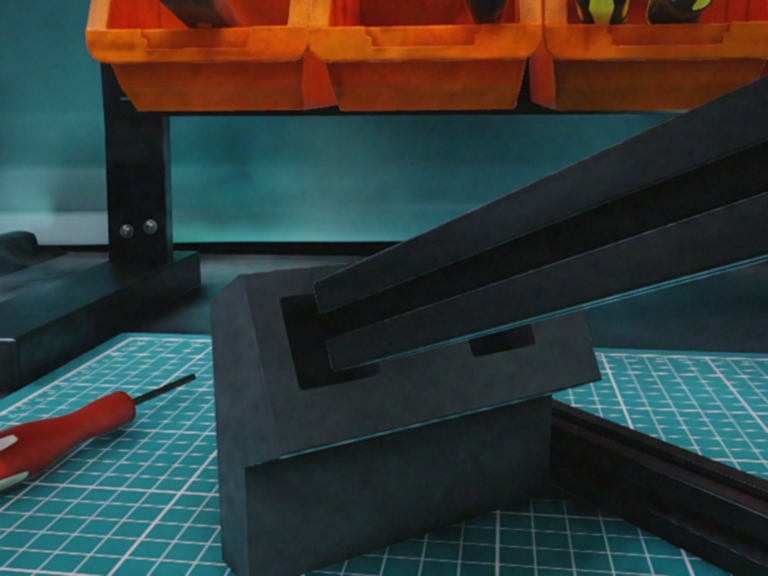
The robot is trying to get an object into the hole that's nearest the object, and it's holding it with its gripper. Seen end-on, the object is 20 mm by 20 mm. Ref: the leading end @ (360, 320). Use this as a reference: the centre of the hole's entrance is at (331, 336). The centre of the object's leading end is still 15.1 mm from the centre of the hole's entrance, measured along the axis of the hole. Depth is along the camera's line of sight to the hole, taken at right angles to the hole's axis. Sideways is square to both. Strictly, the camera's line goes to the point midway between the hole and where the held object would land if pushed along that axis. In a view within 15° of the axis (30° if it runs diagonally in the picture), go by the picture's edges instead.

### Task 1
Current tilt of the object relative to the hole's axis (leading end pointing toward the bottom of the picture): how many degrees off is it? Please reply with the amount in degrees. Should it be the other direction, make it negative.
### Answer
-5

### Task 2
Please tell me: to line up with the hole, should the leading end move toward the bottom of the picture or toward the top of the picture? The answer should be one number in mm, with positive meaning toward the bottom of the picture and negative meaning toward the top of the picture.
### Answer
0.2

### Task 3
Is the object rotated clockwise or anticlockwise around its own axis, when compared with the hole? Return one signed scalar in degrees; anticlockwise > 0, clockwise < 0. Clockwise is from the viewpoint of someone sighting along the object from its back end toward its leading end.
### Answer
2

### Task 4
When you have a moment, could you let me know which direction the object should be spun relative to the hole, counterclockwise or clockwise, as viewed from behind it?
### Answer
Clockwise

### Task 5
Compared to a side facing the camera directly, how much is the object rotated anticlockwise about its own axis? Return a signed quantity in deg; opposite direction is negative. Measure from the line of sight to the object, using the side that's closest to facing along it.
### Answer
-8

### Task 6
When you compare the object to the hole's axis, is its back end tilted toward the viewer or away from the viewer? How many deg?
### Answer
Away, 2 degrees

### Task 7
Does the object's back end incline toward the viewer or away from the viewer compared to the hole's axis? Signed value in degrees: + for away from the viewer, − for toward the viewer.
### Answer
2

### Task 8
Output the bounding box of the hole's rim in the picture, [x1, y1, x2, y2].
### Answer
[278, 287, 382, 390]

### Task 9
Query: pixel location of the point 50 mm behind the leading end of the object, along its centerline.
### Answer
(514, 265)

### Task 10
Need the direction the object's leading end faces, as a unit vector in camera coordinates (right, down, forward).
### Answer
[-0.56, 0.22, 0.80]

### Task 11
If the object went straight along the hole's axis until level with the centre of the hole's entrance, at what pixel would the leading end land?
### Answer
(330, 336)
